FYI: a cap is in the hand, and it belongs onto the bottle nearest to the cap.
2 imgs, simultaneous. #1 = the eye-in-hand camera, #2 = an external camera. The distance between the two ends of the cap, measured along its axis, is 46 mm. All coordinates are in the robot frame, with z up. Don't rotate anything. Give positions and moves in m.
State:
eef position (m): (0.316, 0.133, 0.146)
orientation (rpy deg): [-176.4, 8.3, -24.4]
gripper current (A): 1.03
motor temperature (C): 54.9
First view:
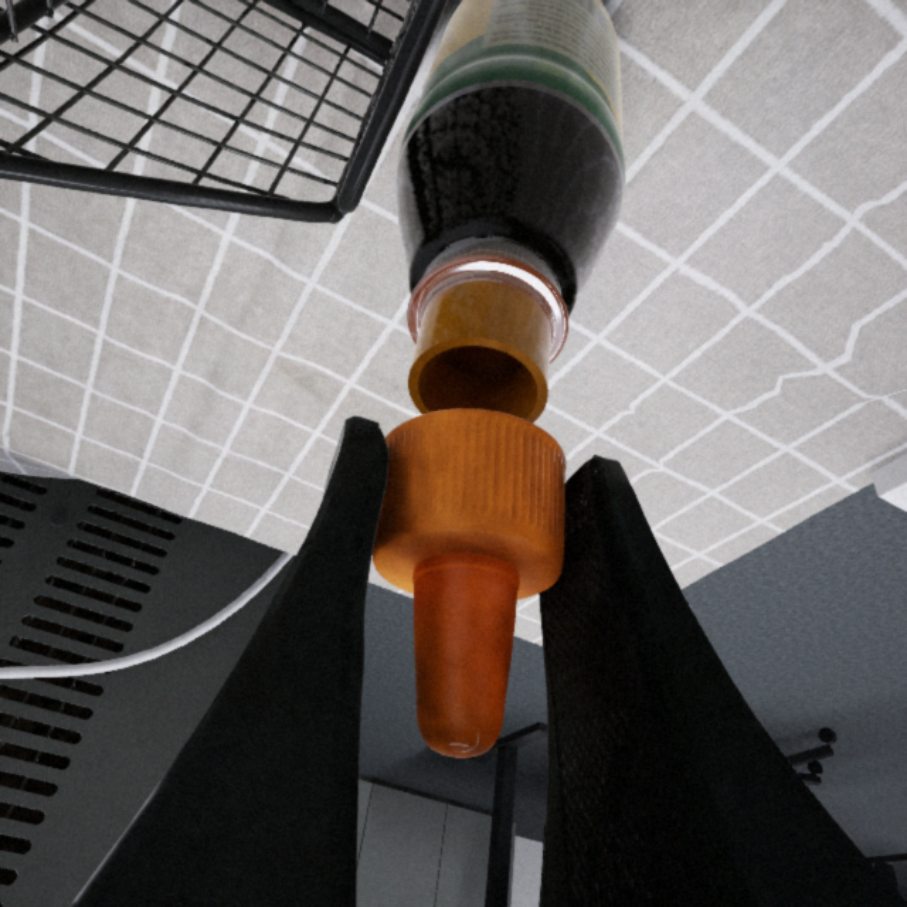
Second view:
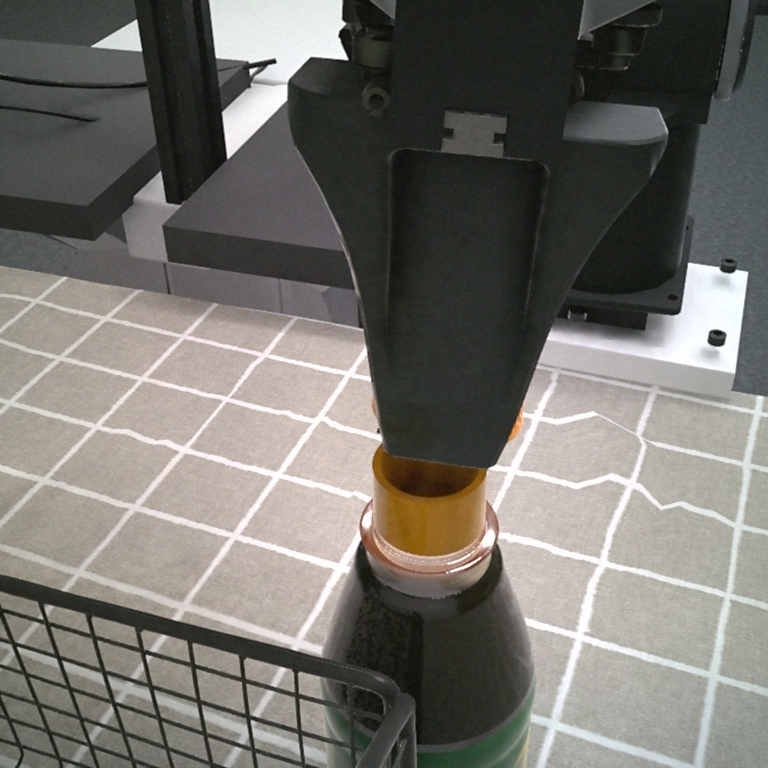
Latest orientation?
[-176.4, 8.3, -24.4]
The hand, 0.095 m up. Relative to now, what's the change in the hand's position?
(0.000, 0.000, 0.095)
